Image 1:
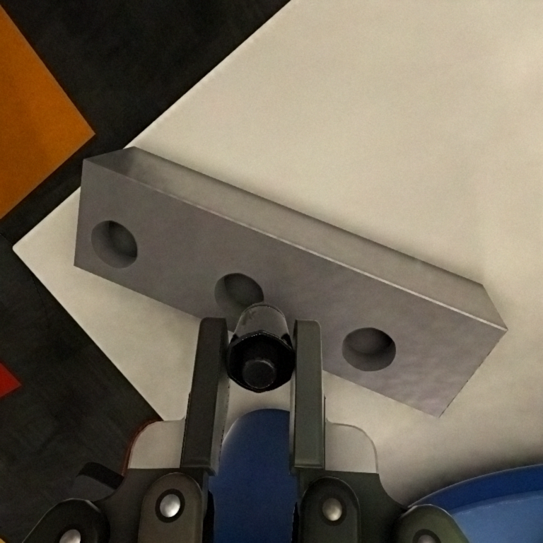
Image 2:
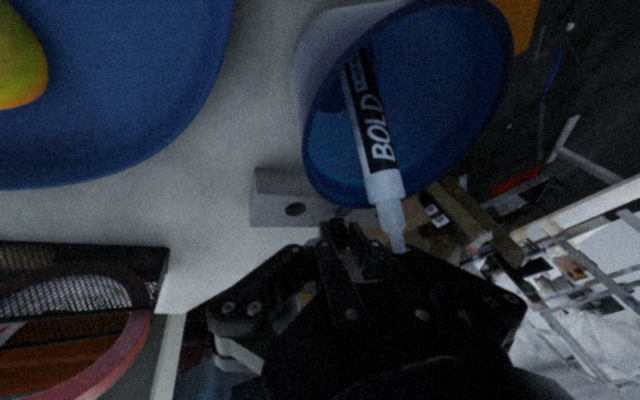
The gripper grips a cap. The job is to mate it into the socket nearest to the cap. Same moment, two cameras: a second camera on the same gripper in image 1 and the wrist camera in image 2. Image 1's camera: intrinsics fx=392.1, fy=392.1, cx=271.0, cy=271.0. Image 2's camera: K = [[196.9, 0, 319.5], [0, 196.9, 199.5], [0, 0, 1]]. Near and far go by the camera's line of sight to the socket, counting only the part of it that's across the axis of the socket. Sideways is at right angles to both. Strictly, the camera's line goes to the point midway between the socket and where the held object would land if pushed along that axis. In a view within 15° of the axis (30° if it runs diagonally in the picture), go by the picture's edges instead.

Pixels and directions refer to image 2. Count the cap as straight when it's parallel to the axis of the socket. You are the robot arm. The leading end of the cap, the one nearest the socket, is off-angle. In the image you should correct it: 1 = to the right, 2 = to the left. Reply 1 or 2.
2
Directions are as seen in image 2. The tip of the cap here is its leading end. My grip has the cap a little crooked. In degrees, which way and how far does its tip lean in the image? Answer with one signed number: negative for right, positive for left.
-13.4°
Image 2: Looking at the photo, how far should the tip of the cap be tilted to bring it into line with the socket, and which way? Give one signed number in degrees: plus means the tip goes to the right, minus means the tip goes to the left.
-13.4°
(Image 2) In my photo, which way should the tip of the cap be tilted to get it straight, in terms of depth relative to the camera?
Away from the camera
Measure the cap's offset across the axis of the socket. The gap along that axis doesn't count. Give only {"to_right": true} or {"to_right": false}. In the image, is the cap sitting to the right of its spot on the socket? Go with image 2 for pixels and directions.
{"to_right": false}
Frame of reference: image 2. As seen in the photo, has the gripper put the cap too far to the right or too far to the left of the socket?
It has put it too far to the left.
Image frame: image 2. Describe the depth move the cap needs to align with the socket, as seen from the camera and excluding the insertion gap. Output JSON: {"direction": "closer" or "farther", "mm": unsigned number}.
{"direction": "farther", "mm": 6.0}
